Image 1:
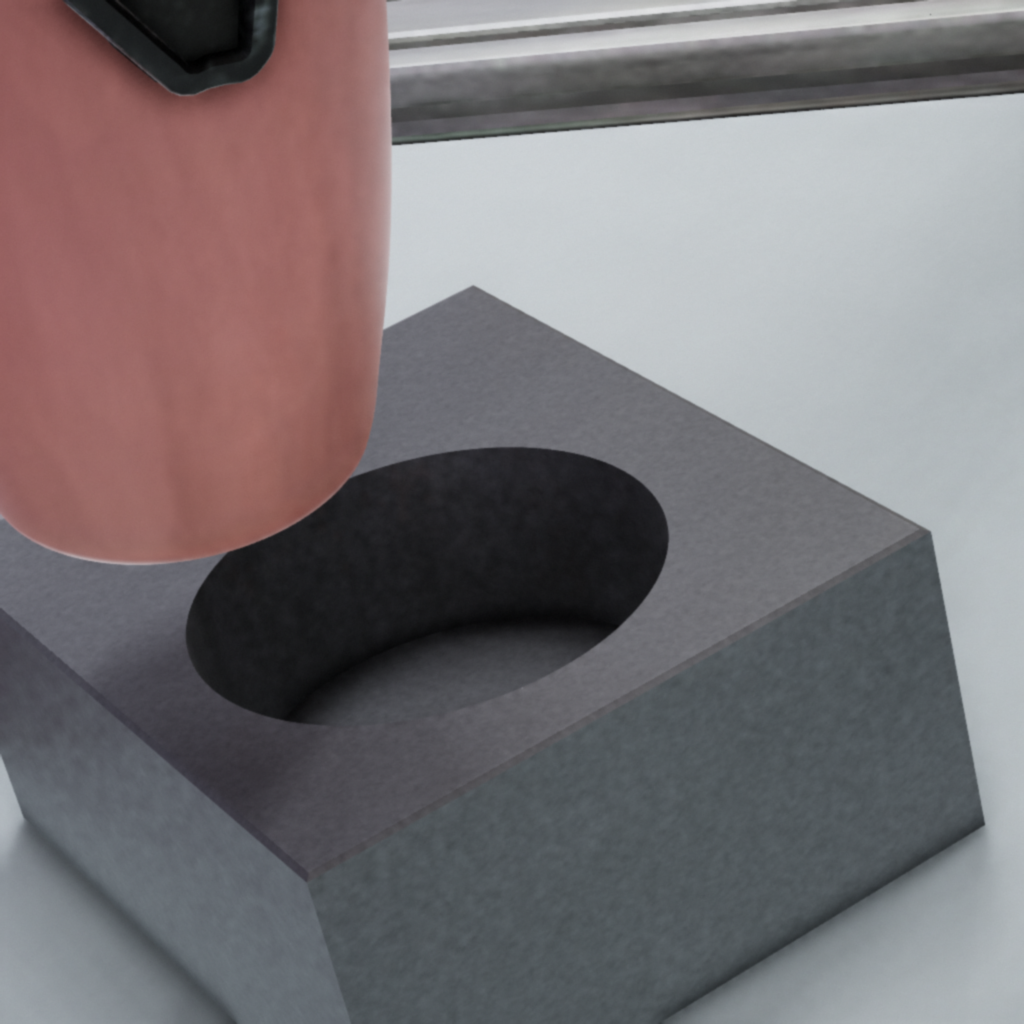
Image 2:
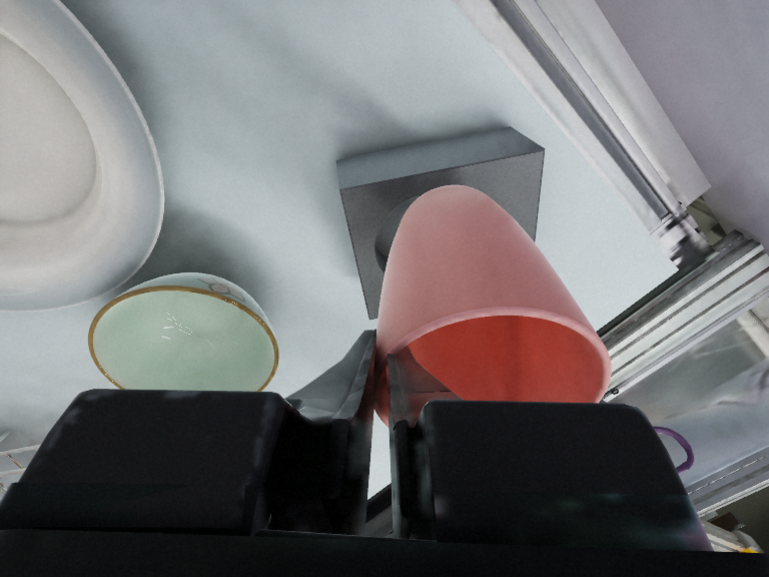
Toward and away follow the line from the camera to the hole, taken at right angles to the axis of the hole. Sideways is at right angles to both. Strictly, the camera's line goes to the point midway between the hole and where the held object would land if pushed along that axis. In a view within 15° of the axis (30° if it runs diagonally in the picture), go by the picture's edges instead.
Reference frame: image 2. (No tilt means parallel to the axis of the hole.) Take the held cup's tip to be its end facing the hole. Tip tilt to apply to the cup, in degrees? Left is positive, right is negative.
+9°
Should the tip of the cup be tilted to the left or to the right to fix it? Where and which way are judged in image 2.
The tip should be tilted to the left.
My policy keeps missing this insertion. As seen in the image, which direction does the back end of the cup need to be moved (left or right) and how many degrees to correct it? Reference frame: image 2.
Right, 9 degrees
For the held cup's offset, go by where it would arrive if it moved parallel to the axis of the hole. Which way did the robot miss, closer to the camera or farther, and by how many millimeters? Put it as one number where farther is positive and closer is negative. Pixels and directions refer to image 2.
-24.6 mm
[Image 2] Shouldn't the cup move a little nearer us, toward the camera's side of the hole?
No
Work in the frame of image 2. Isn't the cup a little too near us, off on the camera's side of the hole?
Yes
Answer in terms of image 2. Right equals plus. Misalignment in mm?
14.6 mm
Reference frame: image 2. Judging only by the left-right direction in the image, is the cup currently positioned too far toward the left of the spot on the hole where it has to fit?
No
